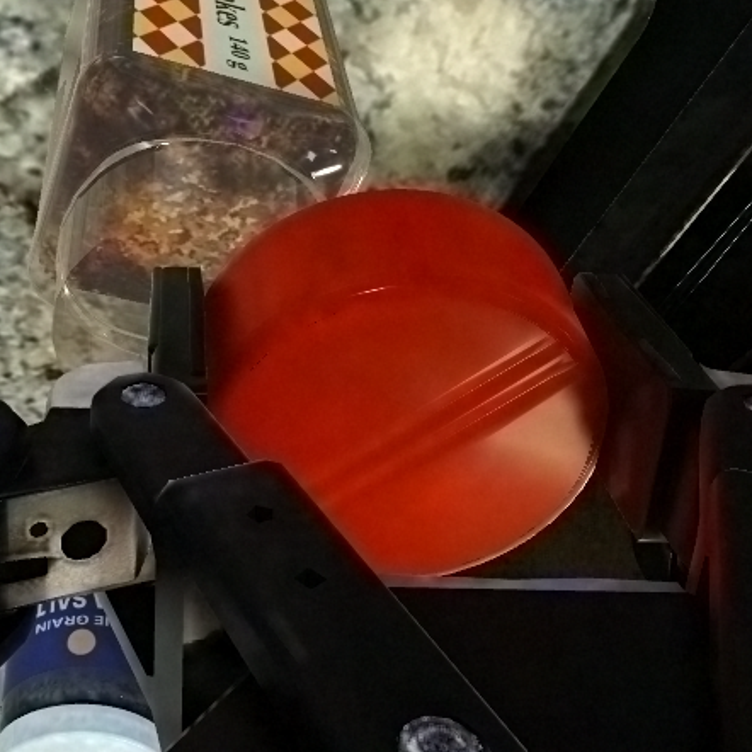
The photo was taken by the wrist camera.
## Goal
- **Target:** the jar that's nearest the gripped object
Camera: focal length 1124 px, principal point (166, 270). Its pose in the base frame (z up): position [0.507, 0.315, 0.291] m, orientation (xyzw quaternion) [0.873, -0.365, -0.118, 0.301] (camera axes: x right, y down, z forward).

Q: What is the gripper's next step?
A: Swing the gripped object's back end 5 degrees away from the camera, pivoting on its leading end. Shift the gripped object 28.1 mm left and 8.1 mm away from the camera. Then slide it straight on.
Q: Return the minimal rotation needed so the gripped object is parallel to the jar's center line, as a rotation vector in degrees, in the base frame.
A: [4, -3, 0]
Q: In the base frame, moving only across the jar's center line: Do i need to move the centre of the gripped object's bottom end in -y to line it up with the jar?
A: No
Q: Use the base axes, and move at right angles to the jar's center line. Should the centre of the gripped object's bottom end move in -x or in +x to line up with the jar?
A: -x
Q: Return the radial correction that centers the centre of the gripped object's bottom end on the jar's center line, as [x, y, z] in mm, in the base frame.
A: [-27.6, 9.7, 0.0]
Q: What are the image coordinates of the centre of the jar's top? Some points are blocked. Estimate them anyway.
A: (198, 334)
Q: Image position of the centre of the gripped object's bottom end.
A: (378, 352)
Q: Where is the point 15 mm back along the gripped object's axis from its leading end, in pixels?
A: (394, 416)
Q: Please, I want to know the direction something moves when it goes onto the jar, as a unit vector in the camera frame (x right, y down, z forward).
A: [-0.02, -0.61, 0.79]
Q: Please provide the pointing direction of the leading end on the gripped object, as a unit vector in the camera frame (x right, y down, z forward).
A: [0.01, -0.54, 0.84]
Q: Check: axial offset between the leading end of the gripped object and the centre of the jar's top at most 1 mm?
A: No
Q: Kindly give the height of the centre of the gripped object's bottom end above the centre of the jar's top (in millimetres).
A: 19.3
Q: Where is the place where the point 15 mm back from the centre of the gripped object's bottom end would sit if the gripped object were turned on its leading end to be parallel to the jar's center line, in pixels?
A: (395, 423)
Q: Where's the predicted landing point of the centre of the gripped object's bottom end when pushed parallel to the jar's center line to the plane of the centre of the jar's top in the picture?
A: (359, 274)
